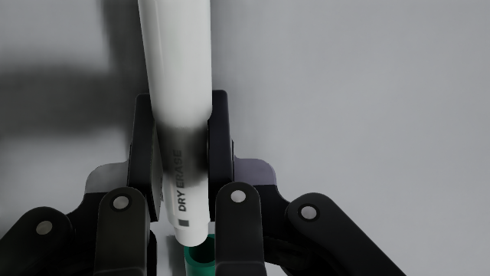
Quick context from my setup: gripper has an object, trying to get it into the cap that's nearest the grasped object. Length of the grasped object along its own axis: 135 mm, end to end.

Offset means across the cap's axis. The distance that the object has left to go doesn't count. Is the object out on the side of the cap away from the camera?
No

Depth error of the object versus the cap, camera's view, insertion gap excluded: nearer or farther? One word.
nearer

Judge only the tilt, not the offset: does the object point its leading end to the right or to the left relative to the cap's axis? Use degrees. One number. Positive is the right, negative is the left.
0
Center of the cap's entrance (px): [204, 249]
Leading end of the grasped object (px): [191, 233]
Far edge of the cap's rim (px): [203, 236]
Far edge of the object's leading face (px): [190, 220]
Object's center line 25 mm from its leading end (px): [188, 192]
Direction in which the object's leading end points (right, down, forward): [-0.03, 0.73, 0.68]
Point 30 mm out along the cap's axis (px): [202, 206]
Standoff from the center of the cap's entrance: 23.4 mm
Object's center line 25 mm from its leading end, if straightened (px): [188, 192]
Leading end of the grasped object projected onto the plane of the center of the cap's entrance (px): [194, 266]
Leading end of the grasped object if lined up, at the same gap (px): [203, 216]
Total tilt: 0°
